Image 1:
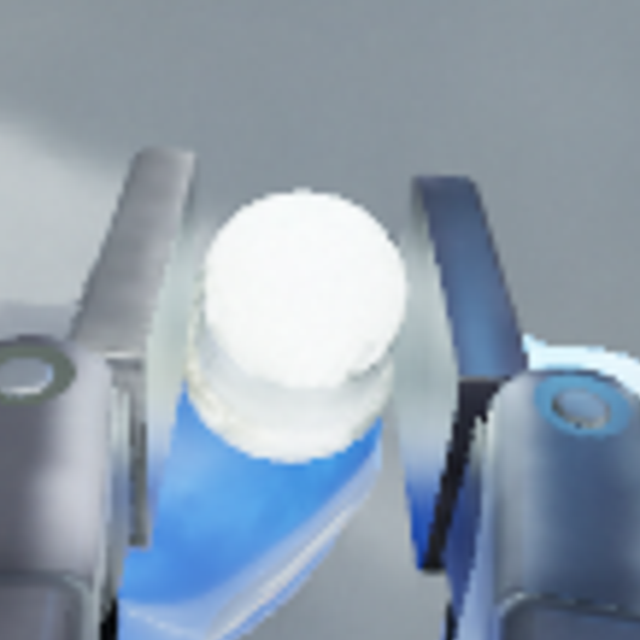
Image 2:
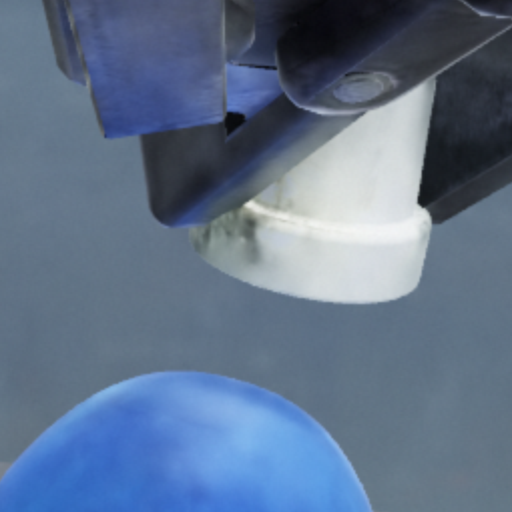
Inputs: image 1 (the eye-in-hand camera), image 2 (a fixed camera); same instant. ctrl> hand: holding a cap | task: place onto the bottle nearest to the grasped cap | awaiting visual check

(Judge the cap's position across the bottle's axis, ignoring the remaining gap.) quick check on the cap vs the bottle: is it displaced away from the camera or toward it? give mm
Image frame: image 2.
away from the camera, 9 mm

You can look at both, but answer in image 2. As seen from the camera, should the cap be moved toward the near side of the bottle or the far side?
near

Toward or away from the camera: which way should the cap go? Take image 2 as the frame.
Toward the camera

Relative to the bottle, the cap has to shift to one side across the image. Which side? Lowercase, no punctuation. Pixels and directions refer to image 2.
left

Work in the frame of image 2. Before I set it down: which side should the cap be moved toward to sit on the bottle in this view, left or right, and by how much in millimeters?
Left, 8 millimeters

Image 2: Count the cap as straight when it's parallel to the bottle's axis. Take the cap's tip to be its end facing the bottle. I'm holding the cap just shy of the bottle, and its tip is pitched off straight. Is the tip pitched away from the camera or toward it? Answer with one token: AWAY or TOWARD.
AWAY

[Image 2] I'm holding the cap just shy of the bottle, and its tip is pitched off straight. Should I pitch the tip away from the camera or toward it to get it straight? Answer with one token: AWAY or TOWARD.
TOWARD
